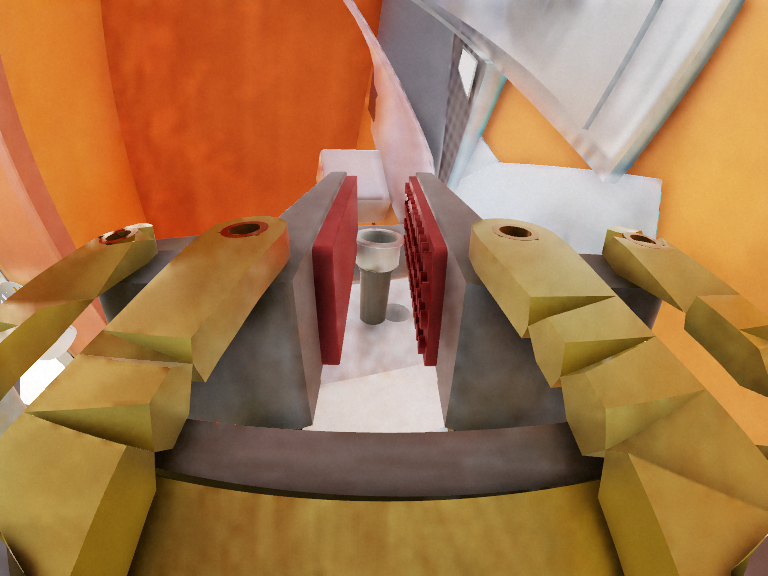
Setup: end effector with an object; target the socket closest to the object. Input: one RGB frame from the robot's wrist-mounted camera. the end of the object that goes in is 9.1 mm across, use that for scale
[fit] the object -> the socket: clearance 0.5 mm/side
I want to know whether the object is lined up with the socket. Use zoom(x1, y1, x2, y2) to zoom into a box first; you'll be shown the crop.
zoom(290, 200, 470, 380)
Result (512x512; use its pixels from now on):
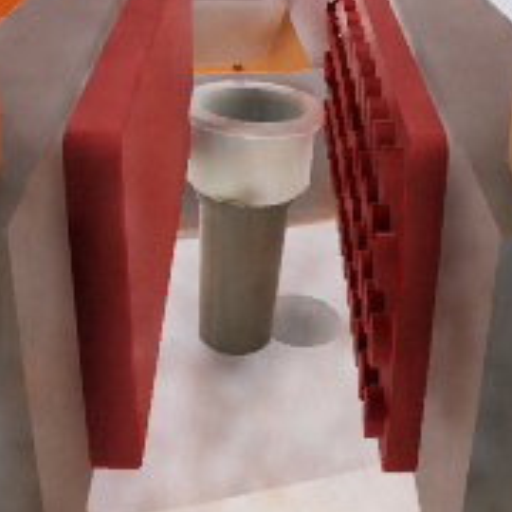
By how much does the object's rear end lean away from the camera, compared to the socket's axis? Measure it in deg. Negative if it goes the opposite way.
7
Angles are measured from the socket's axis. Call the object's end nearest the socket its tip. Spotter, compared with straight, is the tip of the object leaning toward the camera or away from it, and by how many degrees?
Toward the camera, 7°
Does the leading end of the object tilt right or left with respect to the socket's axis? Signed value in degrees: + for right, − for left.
2
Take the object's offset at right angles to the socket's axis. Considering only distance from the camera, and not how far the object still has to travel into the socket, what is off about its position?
It is too close to the camera
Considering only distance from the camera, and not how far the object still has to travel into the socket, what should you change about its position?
Move it farther from the camera
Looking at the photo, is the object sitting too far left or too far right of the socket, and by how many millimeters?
Too far left, 7.0 mm
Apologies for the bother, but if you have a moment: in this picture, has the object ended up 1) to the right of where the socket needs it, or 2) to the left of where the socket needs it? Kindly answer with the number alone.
2
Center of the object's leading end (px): [234, 338]
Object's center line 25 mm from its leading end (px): [251, 126]
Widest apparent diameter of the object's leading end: 74 px
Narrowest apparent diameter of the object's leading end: 38 px
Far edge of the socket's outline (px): [301, 294]
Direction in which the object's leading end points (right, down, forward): [-0.08, 0.89, 0.45]
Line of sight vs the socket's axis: 54°
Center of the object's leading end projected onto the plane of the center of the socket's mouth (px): [233, 346]
